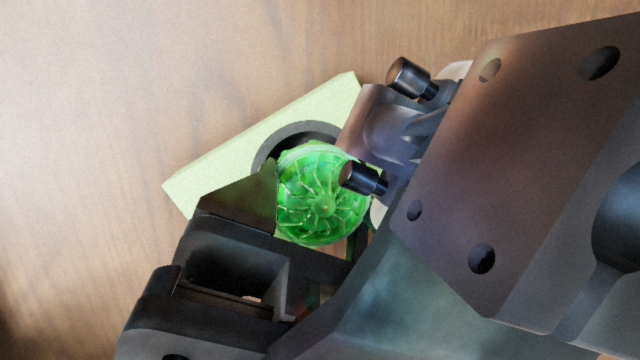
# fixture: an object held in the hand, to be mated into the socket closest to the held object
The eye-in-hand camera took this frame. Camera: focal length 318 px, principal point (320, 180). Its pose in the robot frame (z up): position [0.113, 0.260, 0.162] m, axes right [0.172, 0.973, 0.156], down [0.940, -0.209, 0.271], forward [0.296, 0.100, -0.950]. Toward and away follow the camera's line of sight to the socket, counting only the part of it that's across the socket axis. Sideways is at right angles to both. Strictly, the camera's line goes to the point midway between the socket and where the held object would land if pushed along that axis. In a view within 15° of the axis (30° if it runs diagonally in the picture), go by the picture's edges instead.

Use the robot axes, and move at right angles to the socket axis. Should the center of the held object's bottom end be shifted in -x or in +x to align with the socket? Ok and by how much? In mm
-x, 2.9 mm
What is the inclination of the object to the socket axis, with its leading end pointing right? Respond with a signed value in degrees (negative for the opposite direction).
-1
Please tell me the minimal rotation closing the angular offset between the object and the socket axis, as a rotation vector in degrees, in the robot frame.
[1, 0, 0]
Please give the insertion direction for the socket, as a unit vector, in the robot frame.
[0.00, 0.00, -1.00]
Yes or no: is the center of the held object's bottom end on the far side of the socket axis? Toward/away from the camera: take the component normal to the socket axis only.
Yes
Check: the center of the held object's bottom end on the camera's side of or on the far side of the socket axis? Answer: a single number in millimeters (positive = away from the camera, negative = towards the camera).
3.0
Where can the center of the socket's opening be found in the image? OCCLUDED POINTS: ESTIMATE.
(310, 179)
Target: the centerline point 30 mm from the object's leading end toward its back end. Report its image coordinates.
(323, 203)
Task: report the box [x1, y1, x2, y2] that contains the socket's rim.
[261, 131, 356, 223]
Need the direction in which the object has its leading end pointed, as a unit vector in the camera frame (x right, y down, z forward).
[-0.17, -0.27, 0.95]
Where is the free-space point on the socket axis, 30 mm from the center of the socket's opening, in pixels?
(318, 197)
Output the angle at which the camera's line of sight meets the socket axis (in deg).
17°
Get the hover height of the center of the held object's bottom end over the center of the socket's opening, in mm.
2.1 mm
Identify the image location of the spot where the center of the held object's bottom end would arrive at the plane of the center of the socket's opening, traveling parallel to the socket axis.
(312, 184)
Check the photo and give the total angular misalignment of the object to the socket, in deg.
1°
